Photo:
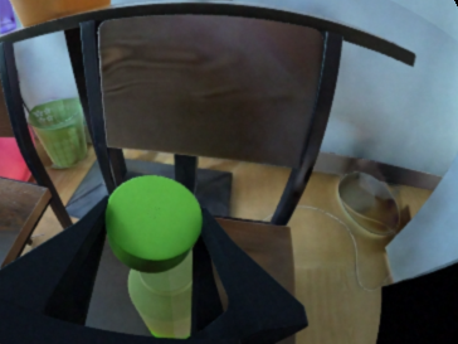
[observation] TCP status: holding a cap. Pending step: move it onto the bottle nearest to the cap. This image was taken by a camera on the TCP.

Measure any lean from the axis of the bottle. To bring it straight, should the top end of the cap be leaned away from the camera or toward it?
Lean it 8 degrees away from the camera.
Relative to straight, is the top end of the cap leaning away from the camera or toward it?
It leans 8 degrees toward the camera.
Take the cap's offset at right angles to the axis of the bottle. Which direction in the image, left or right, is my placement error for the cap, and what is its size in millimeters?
Left, 7.5 mm
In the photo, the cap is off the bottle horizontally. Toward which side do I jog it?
The right side
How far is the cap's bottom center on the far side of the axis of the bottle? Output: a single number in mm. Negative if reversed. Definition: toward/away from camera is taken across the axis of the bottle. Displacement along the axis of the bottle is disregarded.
2.1
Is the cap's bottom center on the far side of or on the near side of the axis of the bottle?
far side
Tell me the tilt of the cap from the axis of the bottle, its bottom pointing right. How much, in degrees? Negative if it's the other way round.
-10
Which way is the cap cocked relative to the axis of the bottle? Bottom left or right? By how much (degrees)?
10° left
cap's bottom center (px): x=150, y=232
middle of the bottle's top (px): x=167, y=263
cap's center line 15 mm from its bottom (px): x=153, y=219
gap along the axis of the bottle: 40.2 mm
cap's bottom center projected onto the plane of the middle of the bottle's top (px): x=156, y=262
